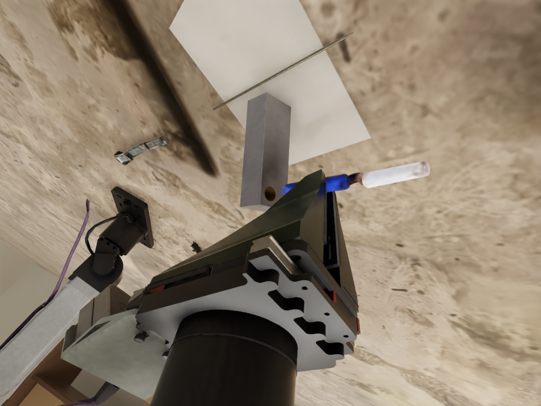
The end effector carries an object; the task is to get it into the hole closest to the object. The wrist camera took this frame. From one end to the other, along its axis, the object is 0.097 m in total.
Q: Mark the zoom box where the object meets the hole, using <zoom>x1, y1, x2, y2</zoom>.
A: <zoom>230, 150, 330, 250</zoom>
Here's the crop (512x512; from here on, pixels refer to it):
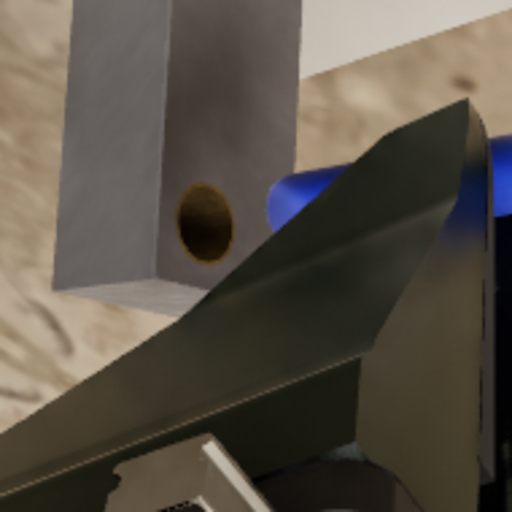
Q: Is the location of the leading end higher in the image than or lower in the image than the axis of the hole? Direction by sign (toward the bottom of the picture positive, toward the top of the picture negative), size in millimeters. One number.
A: -0.2
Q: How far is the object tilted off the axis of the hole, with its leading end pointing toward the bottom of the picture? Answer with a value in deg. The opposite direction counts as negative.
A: +1.4
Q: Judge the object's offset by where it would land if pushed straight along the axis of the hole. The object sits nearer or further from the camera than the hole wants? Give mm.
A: Further, 2.7 mm.
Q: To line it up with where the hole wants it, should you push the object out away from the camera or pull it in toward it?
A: Pull in
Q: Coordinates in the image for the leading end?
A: (280, 211)
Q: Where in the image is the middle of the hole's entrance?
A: (205, 224)
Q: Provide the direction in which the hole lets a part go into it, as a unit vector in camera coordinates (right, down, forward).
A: [-0.72, 0.09, 0.69]
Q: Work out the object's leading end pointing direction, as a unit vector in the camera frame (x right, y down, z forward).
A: [-0.72, 0.11, 0.69]
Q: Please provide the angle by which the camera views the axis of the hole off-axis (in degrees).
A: 46.9 degrees
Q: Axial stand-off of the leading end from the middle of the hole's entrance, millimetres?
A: 12.0 mm
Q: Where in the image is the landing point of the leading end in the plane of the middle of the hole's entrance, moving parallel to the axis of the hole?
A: (218, 221)
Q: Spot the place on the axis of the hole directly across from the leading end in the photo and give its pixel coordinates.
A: (267, 215)
